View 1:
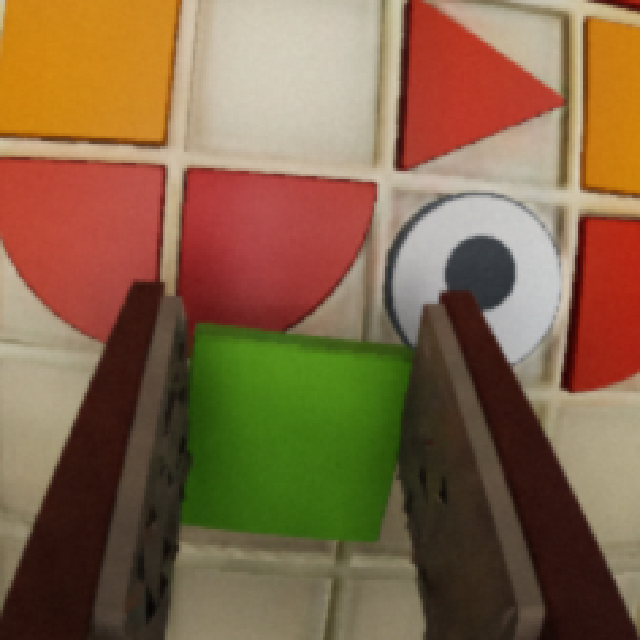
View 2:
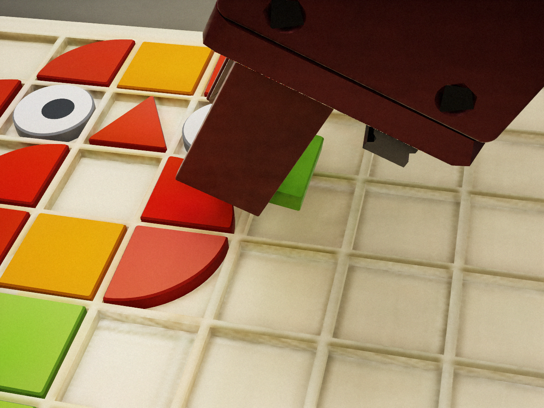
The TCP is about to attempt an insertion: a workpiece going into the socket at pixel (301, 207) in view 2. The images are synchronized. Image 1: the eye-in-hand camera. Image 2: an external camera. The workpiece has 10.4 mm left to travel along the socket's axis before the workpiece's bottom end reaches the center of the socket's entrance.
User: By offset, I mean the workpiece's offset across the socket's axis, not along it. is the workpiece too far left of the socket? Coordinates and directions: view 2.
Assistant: yes
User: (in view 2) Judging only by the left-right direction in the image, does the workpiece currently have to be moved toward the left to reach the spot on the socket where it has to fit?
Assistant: No
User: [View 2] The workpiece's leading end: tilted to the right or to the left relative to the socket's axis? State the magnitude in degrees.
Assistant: left, 9 deg
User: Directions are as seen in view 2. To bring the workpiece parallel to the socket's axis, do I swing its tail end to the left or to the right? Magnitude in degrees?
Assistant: left, 9 deg
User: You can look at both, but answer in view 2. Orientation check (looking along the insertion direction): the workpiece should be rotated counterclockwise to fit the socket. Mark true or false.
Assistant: True
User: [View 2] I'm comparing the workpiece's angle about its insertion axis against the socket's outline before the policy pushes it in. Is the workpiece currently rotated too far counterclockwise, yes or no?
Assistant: No.
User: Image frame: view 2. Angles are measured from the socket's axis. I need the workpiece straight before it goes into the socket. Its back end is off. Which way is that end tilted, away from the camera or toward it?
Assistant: Toward the camera.
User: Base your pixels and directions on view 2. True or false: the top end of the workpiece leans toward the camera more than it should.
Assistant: True
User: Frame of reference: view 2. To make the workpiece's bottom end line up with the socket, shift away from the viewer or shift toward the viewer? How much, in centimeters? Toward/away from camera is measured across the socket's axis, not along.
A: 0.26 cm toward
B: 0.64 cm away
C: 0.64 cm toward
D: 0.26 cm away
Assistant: C
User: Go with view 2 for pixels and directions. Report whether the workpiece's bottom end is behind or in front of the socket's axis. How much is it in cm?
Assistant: behind, 0.64 cm
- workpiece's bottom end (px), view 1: [290, 432]
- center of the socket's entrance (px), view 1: [254, 478]
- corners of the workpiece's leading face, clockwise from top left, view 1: [195, 321], [412, 346], [373, 525], [178, 506]
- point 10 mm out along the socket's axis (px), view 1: [253, 506]
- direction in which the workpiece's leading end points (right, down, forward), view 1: [0.00, -0.20, 0.98]
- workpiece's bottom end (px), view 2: [265, 165]
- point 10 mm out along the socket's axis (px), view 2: [300, 181]
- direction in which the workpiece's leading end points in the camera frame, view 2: [-0.11, 0.69, 0.72]
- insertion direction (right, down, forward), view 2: [0.05, 0.71, 0.71]
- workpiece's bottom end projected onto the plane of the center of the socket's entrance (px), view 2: [267, 193]
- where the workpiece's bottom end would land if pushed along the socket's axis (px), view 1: [287, 410]
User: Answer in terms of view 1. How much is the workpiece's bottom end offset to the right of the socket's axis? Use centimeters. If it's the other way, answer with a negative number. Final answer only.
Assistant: 0.50
